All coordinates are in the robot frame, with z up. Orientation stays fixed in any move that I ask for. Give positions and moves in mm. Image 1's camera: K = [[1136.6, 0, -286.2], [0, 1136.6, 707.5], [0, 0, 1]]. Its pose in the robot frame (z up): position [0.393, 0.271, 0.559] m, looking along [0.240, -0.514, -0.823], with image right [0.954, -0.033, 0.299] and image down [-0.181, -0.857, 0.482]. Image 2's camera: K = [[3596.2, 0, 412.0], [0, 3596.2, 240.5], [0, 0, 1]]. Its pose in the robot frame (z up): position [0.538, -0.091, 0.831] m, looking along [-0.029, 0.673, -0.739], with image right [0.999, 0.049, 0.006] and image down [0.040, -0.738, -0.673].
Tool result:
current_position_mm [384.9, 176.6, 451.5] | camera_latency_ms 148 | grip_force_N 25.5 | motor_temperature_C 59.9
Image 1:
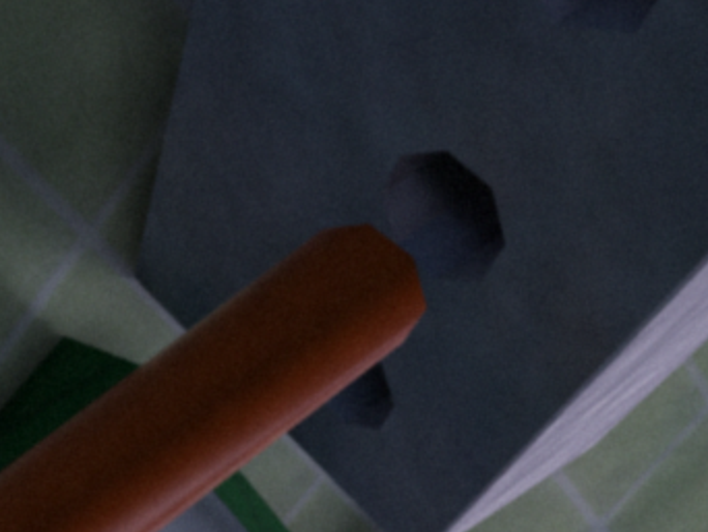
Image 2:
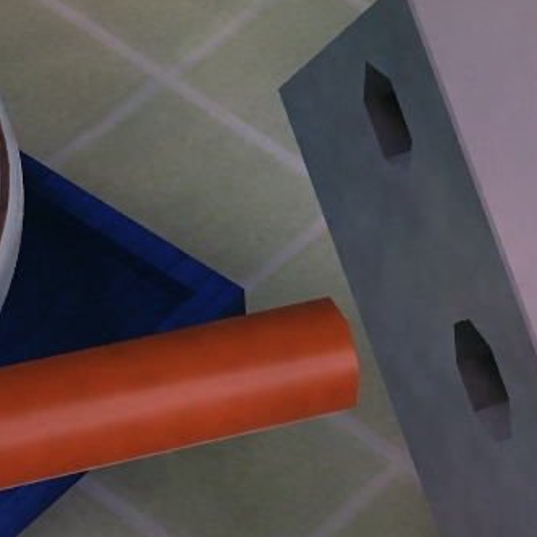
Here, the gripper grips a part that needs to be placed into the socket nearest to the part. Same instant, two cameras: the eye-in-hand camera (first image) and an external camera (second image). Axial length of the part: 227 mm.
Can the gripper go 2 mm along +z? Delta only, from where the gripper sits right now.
[0.0, 0.0, 2.0]

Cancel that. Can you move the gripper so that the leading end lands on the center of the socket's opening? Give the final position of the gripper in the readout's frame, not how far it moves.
[405.6, 181.5, 441.2]
